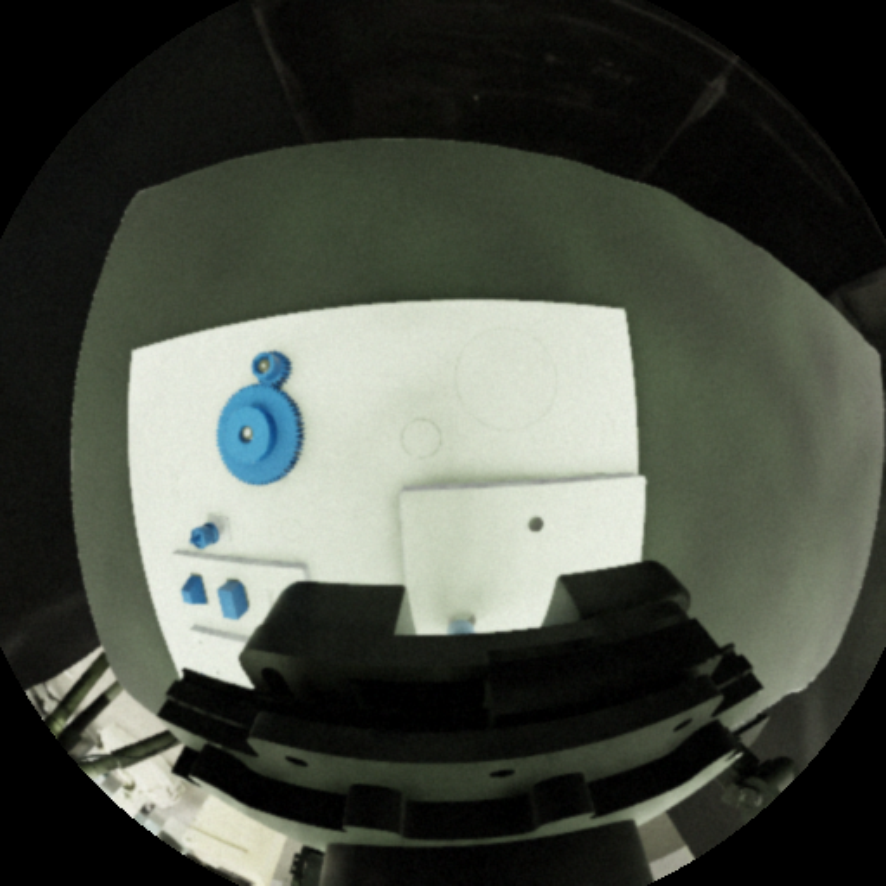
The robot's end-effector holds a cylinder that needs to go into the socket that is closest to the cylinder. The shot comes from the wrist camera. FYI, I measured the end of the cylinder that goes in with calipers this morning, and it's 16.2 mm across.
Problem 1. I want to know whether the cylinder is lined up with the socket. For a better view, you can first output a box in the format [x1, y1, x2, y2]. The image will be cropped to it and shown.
[380, 510, 560, 690]
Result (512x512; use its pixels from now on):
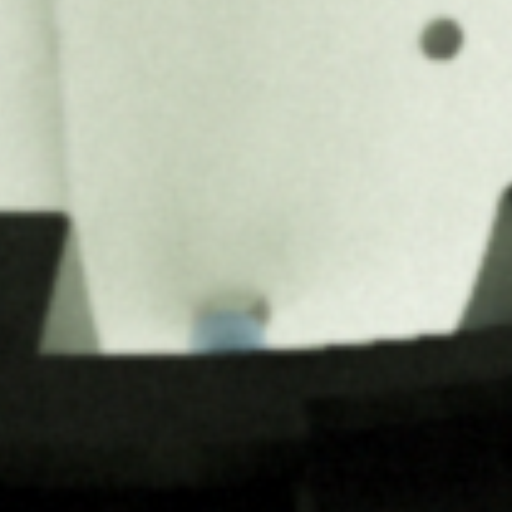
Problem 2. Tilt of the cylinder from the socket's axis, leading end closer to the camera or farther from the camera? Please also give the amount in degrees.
Can't tell exactly from this view: somewhere between 3° closer and 28° farther. A closer look or another angle would help.
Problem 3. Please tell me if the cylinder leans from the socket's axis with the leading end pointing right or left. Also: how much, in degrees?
Hard to tell from this view: probably between 20° left and 11° right. I'd look again from closer, or from another side.
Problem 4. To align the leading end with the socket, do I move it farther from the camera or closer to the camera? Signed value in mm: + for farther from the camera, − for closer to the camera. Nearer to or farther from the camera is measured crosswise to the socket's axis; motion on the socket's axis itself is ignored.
1.8
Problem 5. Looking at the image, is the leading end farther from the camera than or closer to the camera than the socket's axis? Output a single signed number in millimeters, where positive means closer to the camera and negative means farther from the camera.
1.8
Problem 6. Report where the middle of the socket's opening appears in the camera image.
(231, 316)
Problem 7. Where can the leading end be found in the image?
(227, 346)
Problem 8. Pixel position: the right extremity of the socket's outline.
(271, 310)
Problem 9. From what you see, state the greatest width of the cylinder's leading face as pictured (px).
82
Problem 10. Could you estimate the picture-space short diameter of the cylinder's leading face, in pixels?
74
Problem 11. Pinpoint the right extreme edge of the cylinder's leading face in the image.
(268, 340)
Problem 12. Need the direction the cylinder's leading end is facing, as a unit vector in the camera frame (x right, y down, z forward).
[0.02, 0.26, 0.96]
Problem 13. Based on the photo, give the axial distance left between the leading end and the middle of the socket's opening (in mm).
14.4
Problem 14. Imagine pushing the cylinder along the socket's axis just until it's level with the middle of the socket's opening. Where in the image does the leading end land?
(222, 310)
